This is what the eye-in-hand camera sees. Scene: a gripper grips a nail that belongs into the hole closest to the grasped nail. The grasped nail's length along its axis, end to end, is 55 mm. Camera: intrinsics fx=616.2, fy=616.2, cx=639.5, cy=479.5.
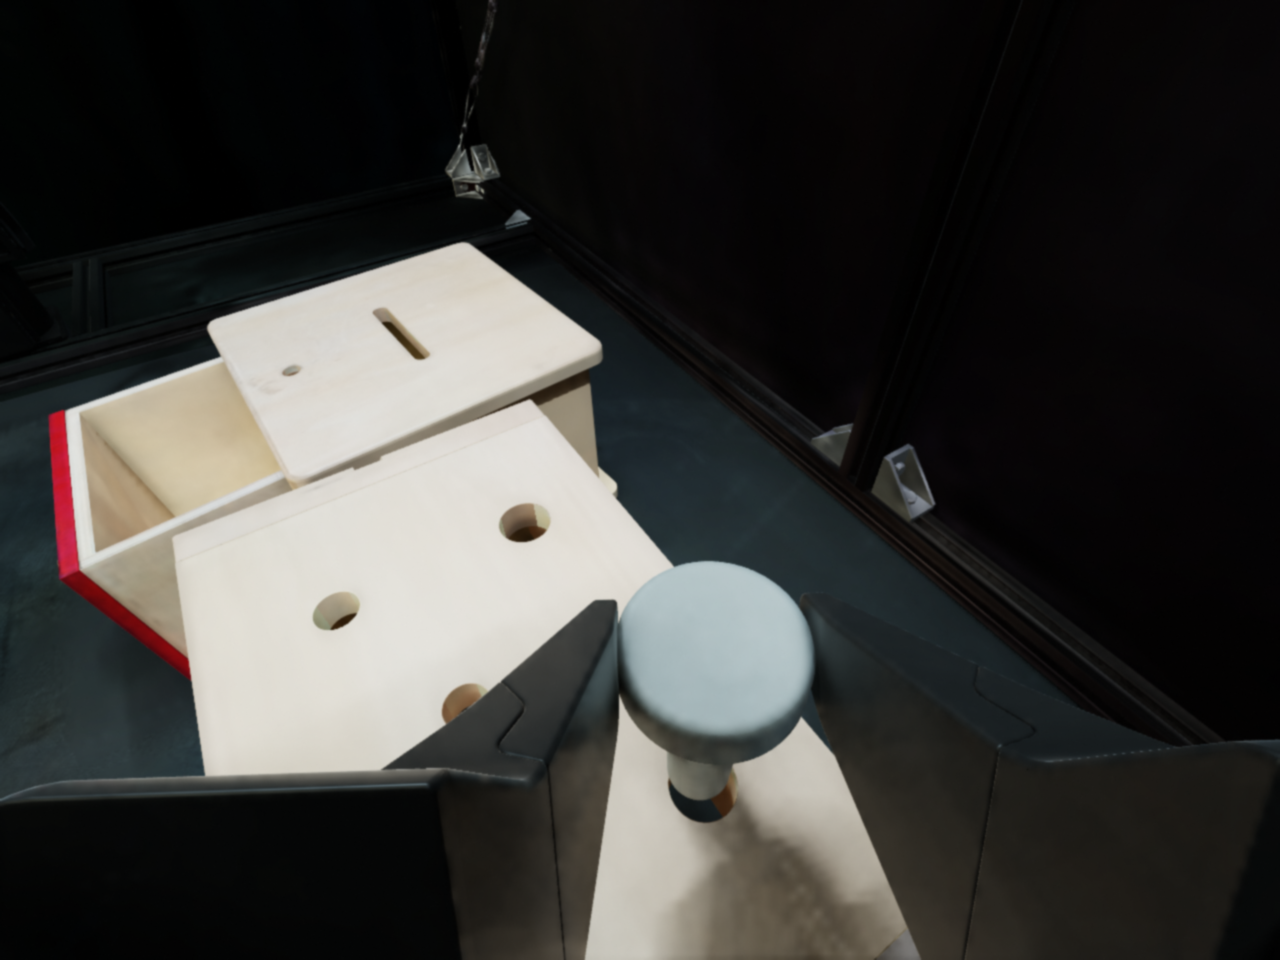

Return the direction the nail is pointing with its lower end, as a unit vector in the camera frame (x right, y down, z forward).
[0.02, 0.71, 0.70]

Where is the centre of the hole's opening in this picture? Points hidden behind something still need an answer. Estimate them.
[703, 784]

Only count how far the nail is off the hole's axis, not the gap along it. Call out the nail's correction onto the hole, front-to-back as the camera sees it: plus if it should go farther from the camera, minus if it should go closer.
-1.6 mm

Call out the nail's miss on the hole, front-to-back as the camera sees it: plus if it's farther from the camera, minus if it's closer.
+1.6 mm

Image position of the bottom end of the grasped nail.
[698, 767]

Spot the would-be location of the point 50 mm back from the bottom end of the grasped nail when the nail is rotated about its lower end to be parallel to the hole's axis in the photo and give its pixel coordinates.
[714, 658]

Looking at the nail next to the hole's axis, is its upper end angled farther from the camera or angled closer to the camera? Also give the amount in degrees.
farther, 1.0°

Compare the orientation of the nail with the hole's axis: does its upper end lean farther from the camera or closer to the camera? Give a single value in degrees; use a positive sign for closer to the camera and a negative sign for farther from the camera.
-1.0

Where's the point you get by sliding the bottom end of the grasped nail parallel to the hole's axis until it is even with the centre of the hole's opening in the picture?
[697, 775]

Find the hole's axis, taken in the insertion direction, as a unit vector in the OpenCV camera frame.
[0.01, 0.70, 0.72]

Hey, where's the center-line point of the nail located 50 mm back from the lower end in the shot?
[712, 653]

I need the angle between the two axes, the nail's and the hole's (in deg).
1.1°
